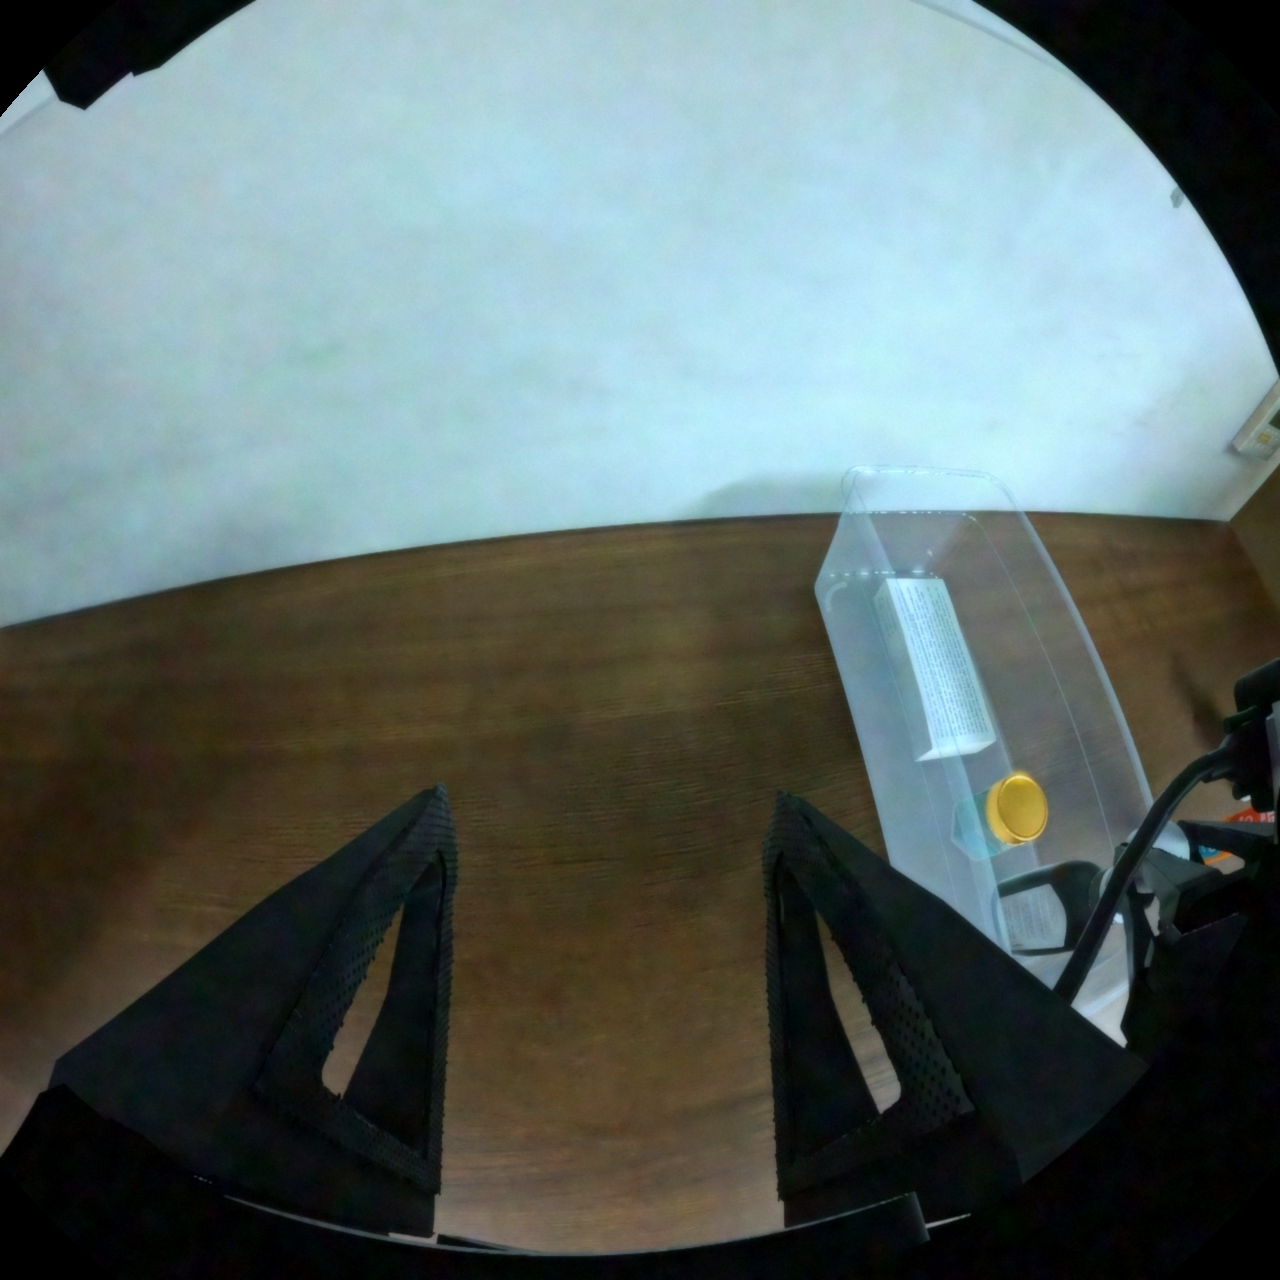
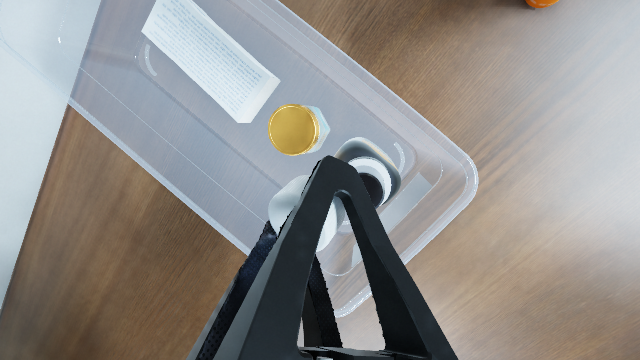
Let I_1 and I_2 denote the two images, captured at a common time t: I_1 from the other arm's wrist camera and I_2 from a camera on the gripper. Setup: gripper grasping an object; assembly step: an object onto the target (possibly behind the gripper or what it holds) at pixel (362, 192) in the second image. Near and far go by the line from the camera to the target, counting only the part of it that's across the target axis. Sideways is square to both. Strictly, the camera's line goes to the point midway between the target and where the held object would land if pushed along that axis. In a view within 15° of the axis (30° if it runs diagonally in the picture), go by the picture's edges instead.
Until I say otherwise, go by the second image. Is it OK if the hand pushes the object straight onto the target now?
Not yet. Swing the object's tail end 7.9° right and 21.8° closer to the camera, pivoting on its leading end. Move the object 18 mm right and 10 mm closer to the camera. Then slide it straight on.
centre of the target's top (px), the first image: (1144, 887)
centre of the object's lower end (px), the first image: (1147, 859)
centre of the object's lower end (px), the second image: (314, 204)
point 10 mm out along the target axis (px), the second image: (361, 197)
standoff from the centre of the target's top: 17 mm
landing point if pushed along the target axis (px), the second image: (322, 194)
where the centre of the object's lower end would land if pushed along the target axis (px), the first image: (1120, 867)
